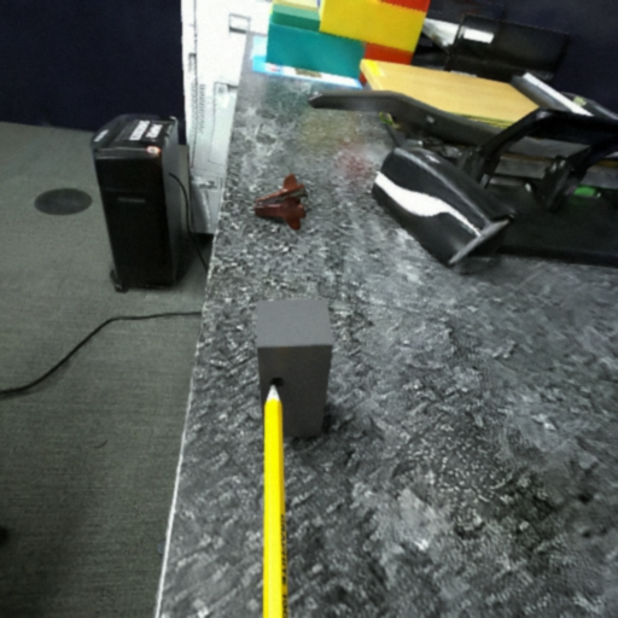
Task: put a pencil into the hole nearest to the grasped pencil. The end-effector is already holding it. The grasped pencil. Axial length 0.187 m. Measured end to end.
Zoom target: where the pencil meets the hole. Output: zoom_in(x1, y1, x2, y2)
zoom_in(200, 320, 330, 450)
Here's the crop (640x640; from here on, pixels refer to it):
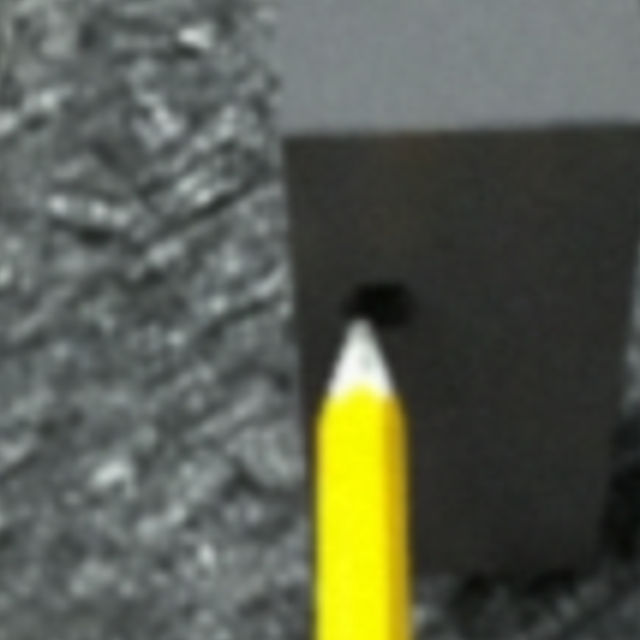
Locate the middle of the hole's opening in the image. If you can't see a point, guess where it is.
x=381, y=307
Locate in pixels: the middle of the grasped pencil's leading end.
x=360, y=324
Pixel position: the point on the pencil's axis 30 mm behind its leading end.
x=363, y=597
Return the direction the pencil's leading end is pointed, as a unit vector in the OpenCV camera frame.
[-0.08, -0.64, 0.76]
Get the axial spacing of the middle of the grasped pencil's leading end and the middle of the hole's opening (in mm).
4.8 mm
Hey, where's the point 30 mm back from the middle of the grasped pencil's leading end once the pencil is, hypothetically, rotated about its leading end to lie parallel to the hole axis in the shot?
x=367, y=614
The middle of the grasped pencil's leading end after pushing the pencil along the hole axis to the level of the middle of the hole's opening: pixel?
x=359, y=283
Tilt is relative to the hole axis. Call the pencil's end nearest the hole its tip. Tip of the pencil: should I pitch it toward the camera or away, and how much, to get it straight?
Toward, 5°
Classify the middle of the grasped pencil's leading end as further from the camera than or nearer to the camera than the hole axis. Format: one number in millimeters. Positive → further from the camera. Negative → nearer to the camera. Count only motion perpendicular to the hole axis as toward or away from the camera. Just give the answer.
-4.3
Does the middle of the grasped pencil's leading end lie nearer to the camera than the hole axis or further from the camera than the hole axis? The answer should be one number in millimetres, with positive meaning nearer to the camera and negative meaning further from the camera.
4.3
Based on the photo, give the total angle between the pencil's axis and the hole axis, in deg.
5 degrees
